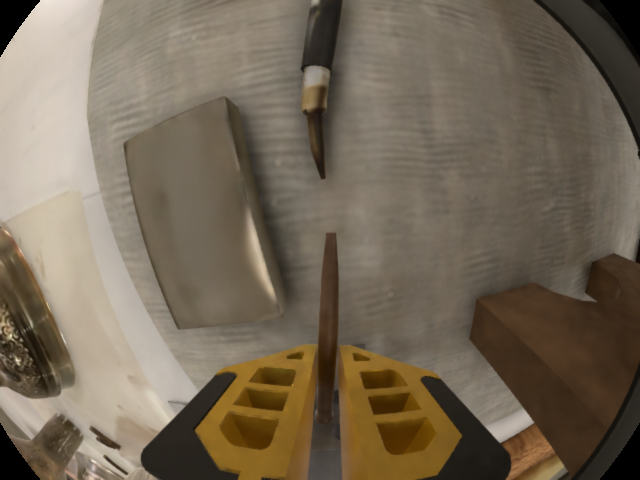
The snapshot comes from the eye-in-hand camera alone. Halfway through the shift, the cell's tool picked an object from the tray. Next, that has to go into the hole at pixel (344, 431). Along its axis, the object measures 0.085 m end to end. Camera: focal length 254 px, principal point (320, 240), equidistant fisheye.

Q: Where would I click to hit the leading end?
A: (324, 418)
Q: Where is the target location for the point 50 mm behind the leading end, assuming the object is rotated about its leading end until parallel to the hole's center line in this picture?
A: (318, 333)
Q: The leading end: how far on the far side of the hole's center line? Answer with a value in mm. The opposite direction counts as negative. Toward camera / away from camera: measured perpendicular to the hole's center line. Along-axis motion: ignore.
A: +4.2
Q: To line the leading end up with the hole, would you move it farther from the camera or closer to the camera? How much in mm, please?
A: closer, 4.2 mm
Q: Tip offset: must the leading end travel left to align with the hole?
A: no
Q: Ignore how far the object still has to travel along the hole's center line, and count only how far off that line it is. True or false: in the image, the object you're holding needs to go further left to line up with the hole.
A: False
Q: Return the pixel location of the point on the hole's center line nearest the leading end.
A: (344, 424)
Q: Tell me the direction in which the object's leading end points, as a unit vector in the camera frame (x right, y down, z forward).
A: [-0.01, 0.96, 0.26]
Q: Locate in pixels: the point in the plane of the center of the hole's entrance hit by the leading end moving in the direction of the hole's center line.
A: (324, 424)
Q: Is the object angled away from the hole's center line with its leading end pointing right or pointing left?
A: left
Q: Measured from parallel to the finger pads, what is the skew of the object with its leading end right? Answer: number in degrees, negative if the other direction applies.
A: -1
